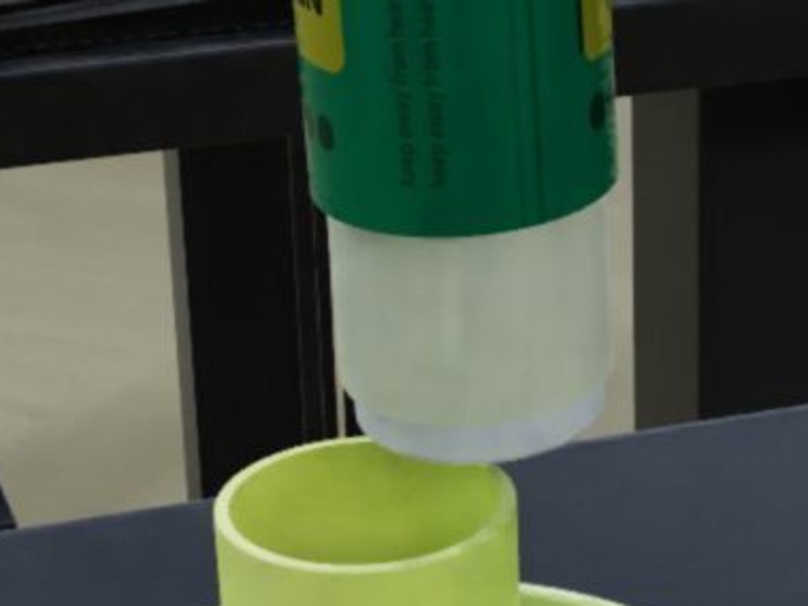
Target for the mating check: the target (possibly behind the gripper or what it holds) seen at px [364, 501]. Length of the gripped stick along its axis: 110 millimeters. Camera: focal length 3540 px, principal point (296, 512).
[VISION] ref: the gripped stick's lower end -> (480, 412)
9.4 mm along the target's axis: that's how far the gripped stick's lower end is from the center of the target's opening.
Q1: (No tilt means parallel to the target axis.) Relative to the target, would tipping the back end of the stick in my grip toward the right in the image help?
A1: Yes
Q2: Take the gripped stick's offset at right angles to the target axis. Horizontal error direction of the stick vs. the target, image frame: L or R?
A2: R
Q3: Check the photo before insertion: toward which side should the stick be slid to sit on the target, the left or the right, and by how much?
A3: The left, 12 mm
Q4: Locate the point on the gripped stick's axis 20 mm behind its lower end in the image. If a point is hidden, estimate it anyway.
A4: (467, 226)
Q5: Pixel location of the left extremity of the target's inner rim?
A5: (227, 508)
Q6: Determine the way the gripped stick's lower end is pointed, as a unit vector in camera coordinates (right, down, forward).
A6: [0.09, 0.89, 0.45]
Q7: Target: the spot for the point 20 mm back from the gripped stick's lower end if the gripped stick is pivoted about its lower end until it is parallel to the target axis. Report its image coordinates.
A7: (472, 226)
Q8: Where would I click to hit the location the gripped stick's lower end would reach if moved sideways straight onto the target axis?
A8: (359, 417)
